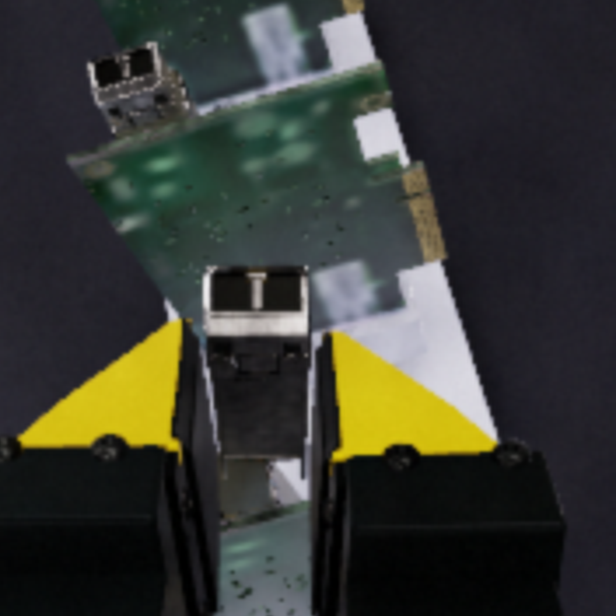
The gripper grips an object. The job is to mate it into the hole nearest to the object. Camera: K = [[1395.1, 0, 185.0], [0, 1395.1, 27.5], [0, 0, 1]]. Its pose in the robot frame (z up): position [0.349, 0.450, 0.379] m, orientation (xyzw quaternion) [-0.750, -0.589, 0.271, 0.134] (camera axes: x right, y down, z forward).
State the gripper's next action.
Tilt the object's tail end 11° to the left and 5° toward the bottom of the picture, pivoting on its lower end. Roll it 12° anticlockwise, as seen from its tail end. Move the object 7 mm to the left and 3 mm toward the bottom of the picture. Then guide it straight in.

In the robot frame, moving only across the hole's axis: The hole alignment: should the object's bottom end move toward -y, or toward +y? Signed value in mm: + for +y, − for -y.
-8

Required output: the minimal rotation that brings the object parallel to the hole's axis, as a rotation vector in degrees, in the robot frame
[12, 3, 0]

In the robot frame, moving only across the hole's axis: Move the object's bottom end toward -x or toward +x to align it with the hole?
+x

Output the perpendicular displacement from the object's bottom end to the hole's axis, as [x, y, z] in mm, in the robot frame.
[2.0, -7.7, 0.0]

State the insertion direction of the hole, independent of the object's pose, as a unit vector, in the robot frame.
[0.00, 0.00, -1.00]
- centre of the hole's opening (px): (225, 485)
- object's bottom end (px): (263, 455)
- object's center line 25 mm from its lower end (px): (261, 393)
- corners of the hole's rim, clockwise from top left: (178, 467), (259, 444), (273, 503), (190, 526)
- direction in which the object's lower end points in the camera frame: [0.06, 0.61, 0.79]
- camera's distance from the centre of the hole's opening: 23.9 cm
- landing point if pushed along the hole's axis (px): (268, 462)
